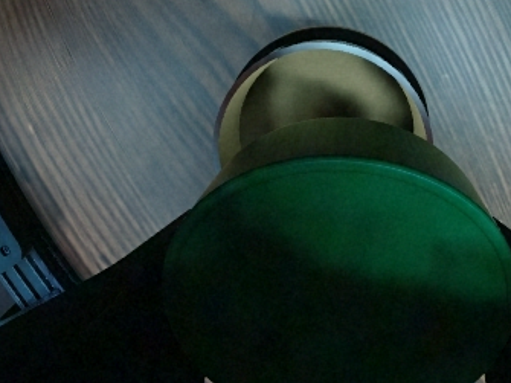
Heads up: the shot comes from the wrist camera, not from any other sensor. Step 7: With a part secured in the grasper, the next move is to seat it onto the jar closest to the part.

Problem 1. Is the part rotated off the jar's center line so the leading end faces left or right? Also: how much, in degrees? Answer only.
1° right
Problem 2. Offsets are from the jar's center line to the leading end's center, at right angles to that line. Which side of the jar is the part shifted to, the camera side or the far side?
The far side, 18 mm.
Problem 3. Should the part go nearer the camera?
Yes
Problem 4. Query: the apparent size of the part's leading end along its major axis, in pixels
290
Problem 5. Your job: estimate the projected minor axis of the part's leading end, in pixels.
244
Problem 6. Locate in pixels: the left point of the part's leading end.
[198, 244]
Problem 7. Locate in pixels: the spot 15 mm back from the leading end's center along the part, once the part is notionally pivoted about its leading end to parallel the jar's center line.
[341, 303]
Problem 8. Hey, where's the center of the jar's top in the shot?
[321, 156]
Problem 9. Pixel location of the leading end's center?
[341, 262]
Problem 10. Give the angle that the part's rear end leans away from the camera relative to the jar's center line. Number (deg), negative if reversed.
+1
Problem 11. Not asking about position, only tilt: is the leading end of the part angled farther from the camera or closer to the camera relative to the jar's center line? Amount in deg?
1° closer
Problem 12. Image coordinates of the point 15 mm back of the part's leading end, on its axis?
[339, 303]
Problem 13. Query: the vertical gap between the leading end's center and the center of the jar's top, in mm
22
